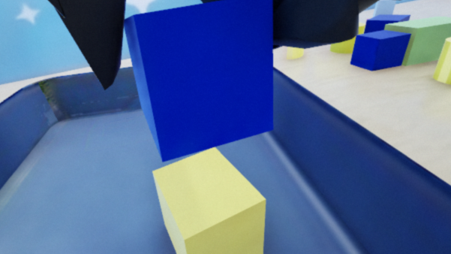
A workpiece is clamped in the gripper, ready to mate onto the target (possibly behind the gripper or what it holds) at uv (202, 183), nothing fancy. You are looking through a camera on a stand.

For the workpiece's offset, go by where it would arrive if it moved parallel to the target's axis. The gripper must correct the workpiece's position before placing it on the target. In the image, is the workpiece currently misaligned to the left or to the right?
To the left
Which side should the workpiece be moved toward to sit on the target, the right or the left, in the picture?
right
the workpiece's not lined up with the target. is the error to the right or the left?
to the left
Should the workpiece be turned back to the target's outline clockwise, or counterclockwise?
counterclockwise
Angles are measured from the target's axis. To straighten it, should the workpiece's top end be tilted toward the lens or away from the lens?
Toward the lens, 6 degrees.
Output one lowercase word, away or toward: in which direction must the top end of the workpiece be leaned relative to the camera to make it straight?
toward
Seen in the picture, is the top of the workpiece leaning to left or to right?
left
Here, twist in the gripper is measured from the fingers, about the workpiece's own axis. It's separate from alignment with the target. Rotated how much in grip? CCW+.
-7°
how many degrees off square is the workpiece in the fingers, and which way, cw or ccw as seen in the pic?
7° cw
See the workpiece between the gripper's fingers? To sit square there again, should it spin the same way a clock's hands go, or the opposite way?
It should spin the opposite way to a clock's hands, by 7°.
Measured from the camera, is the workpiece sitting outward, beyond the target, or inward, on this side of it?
Outward
